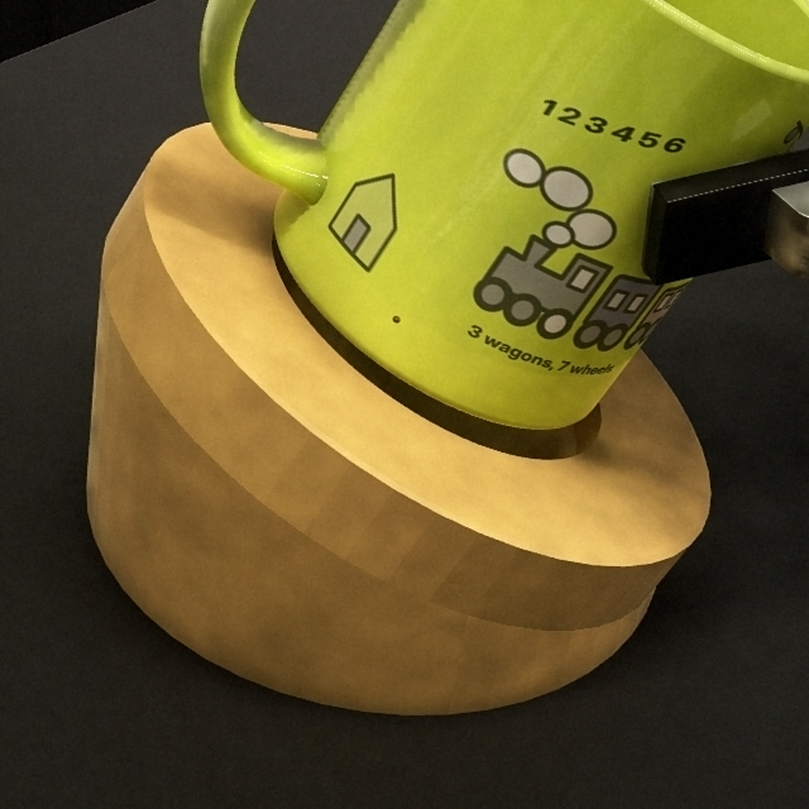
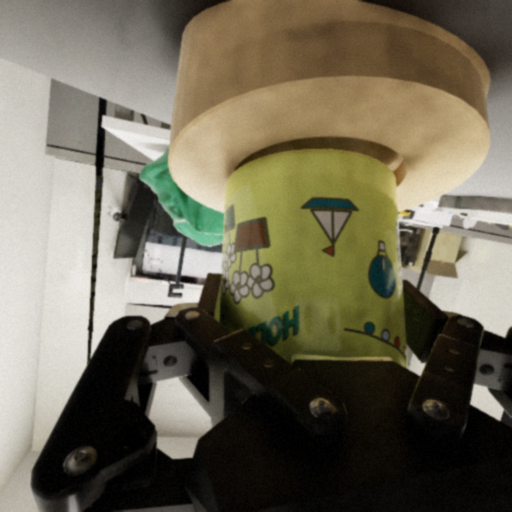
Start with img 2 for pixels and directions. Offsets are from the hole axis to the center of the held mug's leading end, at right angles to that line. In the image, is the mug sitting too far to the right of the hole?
No

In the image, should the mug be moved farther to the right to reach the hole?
Yes
